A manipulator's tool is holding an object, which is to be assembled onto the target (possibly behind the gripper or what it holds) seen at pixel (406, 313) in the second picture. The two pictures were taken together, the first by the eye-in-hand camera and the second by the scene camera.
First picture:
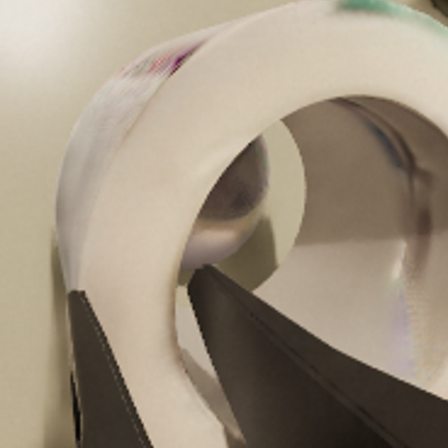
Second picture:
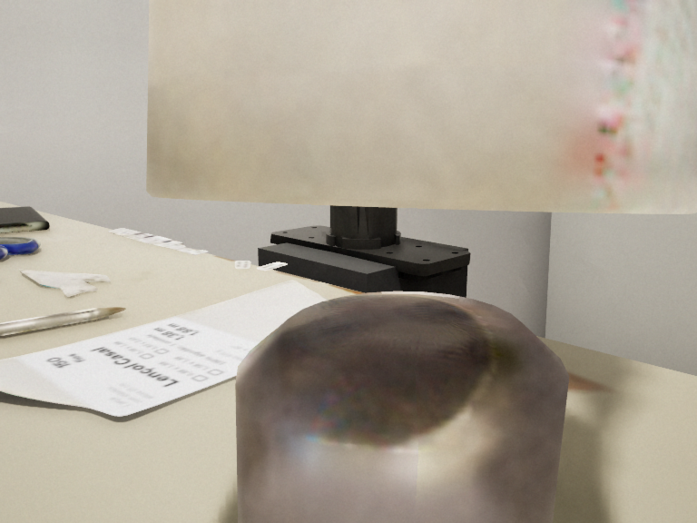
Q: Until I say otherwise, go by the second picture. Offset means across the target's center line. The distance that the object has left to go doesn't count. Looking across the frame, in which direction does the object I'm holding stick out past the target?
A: To the right.
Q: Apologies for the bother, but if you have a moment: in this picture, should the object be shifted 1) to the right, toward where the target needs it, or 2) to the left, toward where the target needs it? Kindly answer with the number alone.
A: 2
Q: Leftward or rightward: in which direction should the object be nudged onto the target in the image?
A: Leftward
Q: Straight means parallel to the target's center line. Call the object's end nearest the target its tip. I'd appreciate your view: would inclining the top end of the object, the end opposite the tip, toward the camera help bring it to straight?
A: Yes
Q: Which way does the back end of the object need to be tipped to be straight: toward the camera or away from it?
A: The back end needs to be tipped toward the camera.
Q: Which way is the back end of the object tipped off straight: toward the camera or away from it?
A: The back end is tipped away from the camera.
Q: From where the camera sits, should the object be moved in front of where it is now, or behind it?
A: in front
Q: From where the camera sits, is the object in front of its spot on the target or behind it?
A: behind
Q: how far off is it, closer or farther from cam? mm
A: farther, 8.3 mm
